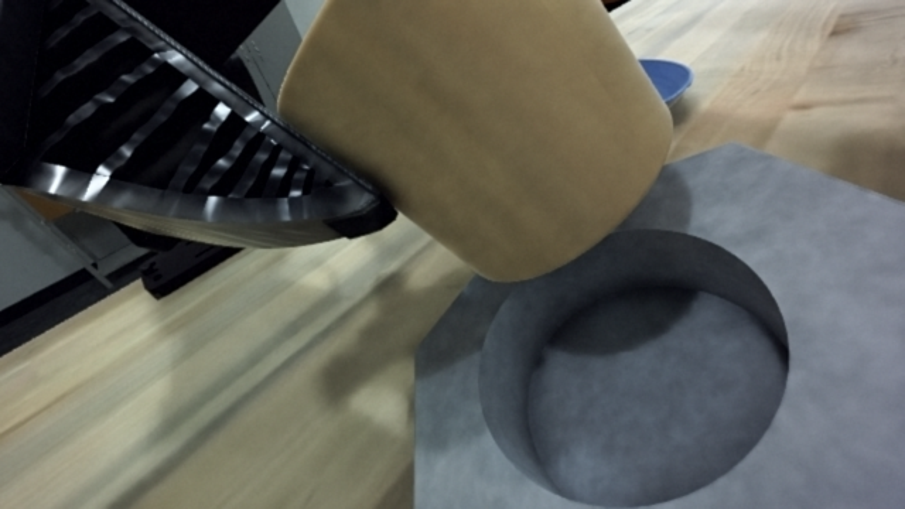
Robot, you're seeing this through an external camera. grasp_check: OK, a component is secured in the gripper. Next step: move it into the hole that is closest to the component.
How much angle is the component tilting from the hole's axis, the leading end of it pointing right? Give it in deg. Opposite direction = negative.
+7
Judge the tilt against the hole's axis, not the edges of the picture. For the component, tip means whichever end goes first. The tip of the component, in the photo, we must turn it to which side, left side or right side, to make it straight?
left
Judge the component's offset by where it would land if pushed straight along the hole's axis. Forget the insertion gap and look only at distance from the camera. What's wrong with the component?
Too far from the camera.
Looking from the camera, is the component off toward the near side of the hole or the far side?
Far side
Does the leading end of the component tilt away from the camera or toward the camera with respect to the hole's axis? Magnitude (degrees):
Toward, 1 degree
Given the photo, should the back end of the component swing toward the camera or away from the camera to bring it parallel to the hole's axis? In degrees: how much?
Toward, 1 degree
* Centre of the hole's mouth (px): [593, 337]
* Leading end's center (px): [551, 187]
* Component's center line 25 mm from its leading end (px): [485, 116]
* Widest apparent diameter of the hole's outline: 315 px
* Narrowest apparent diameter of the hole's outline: 272 px
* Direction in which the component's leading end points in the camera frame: [0.72, 0.56, 0.41]
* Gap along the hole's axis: 18 mm
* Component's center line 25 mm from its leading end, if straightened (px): [495, 107]
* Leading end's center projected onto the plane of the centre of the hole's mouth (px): [584, 234]
